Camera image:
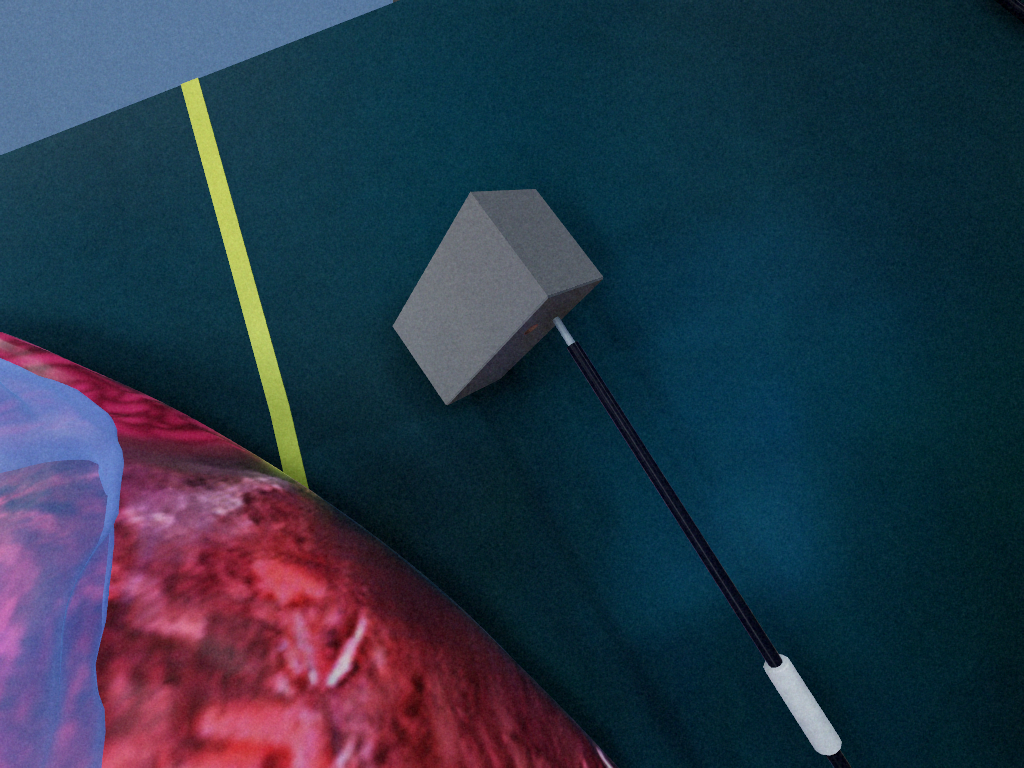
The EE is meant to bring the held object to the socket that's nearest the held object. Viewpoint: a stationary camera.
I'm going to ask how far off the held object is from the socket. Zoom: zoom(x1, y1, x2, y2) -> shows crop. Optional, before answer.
zoom(490, 260, 590, 360)
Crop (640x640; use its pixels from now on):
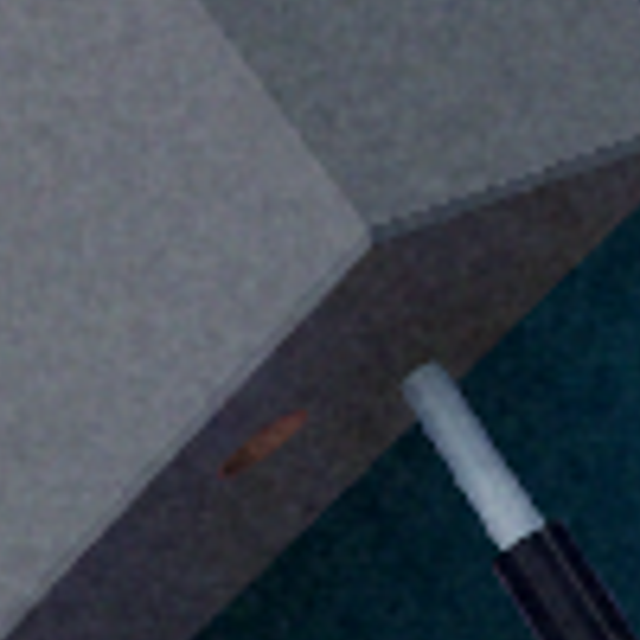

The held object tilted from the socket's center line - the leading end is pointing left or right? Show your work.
Leading end at [419, 374]
10 mm back along its center line: [526, 541]
If it were straight, that would be at [537, 534]
The difference has a component of 13.5 px left
At about 20.45 px/mm, that's 13.5 / 20.45 = 0.7 mm
Its tail end leans asin(0.7 / 10) = 4° that way, so its leading end points right
Answer: right

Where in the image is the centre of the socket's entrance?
[262, 444]

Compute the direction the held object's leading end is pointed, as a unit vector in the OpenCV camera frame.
[-0.52, -0.85, 0.13]

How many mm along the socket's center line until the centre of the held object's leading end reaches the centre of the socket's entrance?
1.7 mm

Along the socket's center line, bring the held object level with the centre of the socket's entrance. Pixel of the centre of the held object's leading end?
[399, 347]
